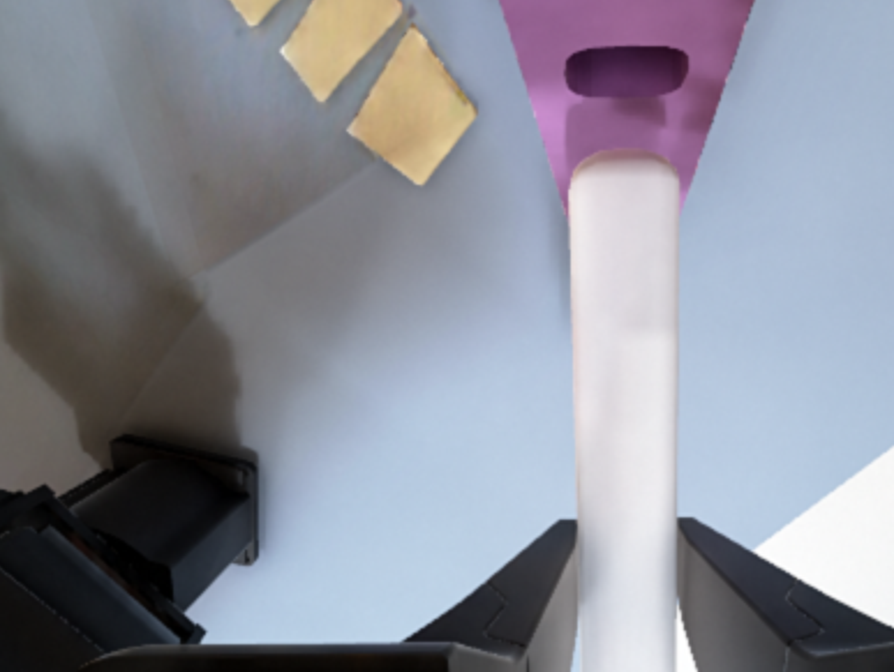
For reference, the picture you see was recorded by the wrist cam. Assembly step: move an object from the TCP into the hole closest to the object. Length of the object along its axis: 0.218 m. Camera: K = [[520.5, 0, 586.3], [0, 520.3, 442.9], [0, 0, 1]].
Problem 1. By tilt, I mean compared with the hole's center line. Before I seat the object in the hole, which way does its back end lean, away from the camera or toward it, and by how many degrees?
Away from the camera, by 3 degrees.
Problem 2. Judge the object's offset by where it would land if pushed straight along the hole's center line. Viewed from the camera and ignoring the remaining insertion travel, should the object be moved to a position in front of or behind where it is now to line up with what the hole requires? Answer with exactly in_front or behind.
in_front
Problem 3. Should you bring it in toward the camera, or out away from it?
In toward the camera
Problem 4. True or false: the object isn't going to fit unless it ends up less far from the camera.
True
